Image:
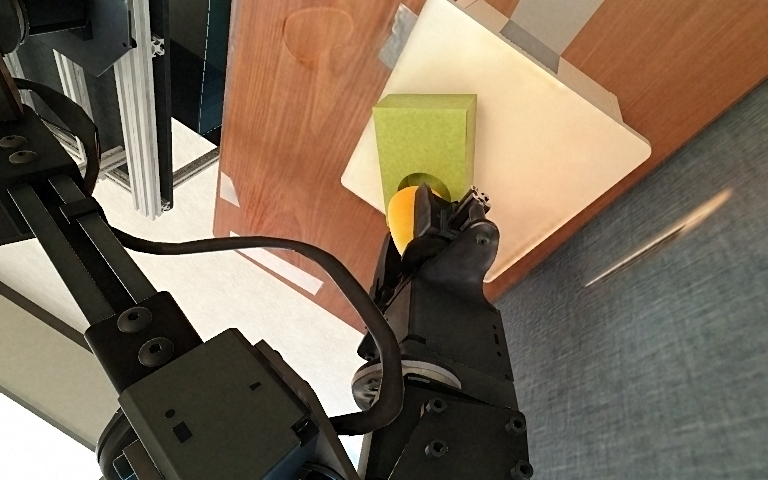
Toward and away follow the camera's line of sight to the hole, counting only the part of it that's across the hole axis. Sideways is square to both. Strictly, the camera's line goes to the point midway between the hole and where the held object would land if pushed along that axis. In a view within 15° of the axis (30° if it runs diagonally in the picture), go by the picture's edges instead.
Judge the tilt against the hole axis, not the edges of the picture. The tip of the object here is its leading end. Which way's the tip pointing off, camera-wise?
Away from the camera.
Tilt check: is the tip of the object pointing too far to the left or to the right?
left
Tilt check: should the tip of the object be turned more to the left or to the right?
right
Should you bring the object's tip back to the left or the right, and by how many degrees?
The right, 16°
